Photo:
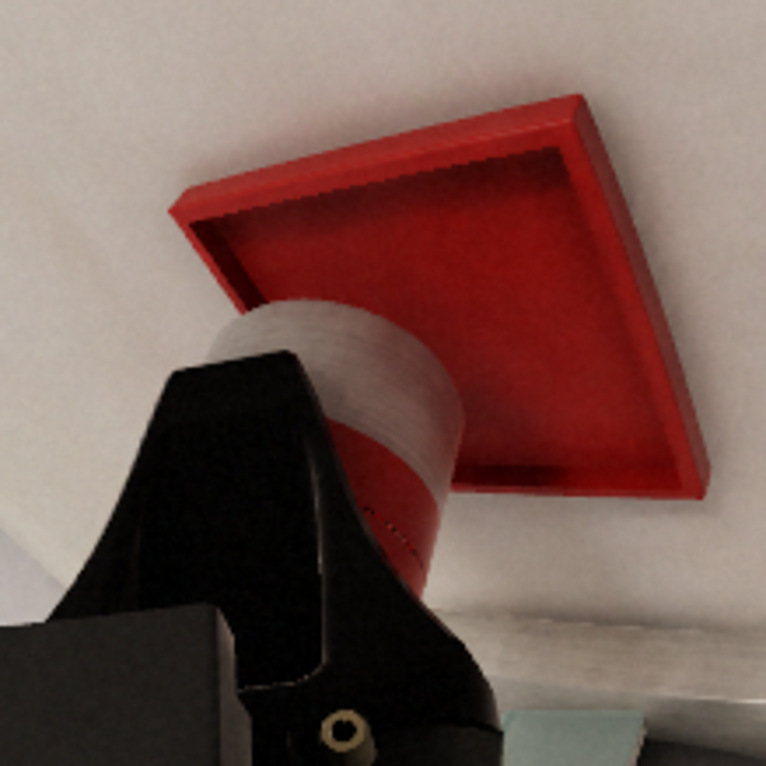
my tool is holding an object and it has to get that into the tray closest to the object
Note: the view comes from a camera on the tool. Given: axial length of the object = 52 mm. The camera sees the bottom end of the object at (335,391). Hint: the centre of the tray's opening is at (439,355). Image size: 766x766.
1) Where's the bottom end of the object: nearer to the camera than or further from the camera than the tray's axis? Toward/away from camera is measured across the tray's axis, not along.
further
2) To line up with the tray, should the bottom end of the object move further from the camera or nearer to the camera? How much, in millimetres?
8 mm nearer
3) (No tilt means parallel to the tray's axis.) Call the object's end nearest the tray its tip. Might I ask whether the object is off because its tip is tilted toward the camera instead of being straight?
No
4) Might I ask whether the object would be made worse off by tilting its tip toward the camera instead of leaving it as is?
No
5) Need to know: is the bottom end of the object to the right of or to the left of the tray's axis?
left
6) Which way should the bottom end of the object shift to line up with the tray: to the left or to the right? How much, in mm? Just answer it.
15 mm right
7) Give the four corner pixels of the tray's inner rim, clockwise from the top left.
(185,222), (558,143), (685,491), (364,480)
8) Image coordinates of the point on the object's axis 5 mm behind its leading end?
(328,410)
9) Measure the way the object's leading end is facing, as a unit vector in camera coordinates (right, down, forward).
[0.31, -0.70, 0.64]
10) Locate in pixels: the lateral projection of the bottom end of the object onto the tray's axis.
(413,407)
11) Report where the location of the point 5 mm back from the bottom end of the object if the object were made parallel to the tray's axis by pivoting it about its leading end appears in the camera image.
(324,410)
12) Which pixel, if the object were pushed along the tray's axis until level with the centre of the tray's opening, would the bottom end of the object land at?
(364,342)
